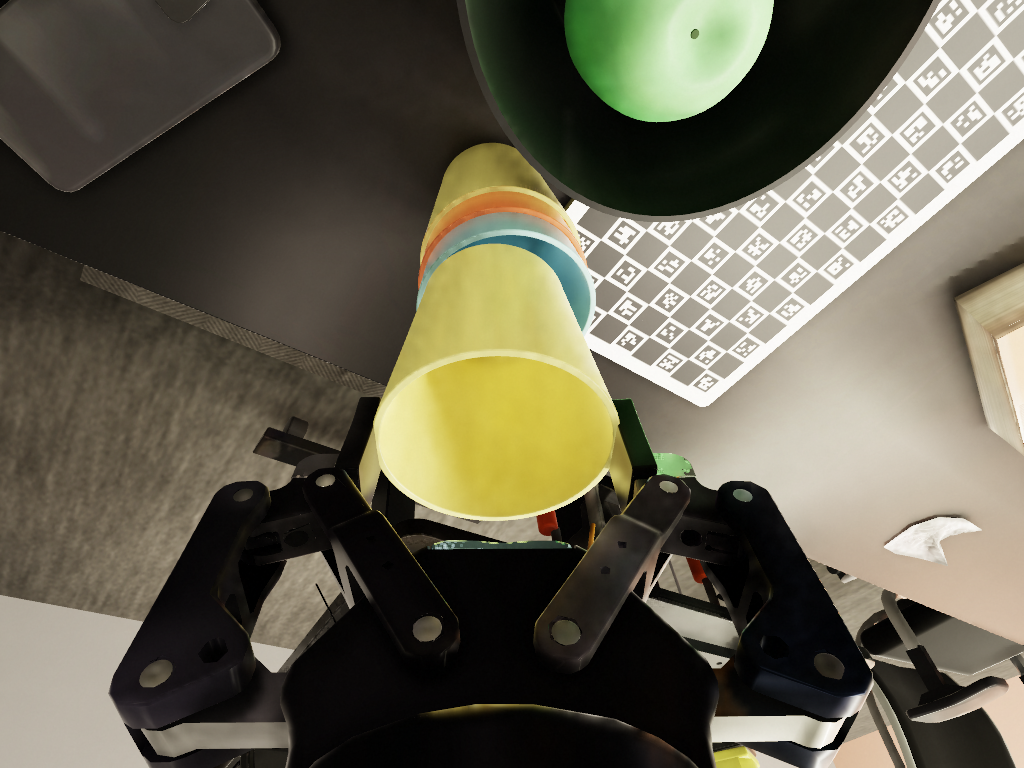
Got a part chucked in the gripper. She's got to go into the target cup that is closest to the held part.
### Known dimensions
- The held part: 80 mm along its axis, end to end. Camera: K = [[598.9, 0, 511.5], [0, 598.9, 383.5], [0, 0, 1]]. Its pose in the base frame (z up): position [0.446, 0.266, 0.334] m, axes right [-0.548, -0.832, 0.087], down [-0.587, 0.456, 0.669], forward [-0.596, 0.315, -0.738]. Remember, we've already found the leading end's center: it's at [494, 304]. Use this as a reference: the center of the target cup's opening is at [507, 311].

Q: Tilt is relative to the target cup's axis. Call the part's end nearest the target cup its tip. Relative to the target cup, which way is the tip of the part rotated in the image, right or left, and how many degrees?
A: Right, 3 degrees

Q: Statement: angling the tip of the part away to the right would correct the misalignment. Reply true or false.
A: false

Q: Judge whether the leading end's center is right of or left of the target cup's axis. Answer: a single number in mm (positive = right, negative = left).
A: -5.0

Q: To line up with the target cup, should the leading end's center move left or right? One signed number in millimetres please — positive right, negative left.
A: 5.0

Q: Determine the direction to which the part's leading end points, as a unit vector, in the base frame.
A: [-0.04, -0.04, -1.00]

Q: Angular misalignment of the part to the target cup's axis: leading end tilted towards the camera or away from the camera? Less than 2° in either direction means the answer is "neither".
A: neither

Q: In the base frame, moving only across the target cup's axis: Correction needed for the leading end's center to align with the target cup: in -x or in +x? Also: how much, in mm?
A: 10.4 mm -x

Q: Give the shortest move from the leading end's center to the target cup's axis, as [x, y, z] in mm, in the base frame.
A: [-10.4, -0.1, 0.0]

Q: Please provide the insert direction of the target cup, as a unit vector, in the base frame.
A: [0.00, 0.00, -1.00]

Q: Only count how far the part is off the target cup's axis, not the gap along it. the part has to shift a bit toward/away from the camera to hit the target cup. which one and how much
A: away, 9.1 mm

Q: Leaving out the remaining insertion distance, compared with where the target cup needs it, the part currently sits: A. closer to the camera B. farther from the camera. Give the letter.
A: A

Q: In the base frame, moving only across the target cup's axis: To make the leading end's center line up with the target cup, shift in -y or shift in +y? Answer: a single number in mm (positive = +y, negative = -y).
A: -0.1

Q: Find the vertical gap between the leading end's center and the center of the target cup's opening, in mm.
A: 6.6

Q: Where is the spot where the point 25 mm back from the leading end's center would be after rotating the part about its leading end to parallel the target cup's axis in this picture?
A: [498, 341]

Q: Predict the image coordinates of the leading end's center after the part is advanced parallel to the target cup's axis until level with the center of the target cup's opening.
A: [493, 295]

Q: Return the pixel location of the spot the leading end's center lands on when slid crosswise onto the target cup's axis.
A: [508, 320]

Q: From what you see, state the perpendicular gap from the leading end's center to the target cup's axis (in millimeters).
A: 10.4
